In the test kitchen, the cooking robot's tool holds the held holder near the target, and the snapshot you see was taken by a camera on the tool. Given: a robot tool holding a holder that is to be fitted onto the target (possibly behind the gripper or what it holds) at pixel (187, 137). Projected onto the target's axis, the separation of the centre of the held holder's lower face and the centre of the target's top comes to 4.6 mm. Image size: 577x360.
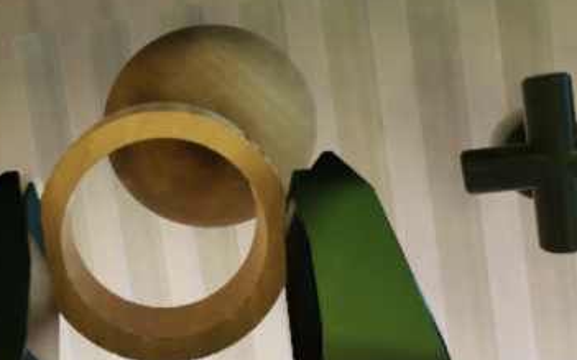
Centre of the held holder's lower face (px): (163, 218)
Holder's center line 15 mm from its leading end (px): (164, 239)
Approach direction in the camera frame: [0.23, -0.14, 0.96]
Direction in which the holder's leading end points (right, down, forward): [0.00, -0.14, 0.99]
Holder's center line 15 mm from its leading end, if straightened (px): (142, 238)
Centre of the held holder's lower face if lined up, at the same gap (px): (182, 140)
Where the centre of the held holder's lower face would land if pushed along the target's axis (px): (169, 212)

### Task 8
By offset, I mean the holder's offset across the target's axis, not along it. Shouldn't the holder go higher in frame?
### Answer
Yes

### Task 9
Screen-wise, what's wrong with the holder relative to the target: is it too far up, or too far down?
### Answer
It's too far down on the screen.

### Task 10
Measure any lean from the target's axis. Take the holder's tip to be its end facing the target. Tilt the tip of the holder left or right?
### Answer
Right

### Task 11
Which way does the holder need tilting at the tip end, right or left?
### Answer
Right

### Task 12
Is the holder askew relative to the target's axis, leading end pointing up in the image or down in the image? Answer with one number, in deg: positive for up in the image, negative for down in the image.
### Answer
0

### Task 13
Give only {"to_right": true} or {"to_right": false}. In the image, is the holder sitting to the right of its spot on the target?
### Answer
{"to_right": false}

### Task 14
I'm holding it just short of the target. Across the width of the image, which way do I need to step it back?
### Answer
To the right.
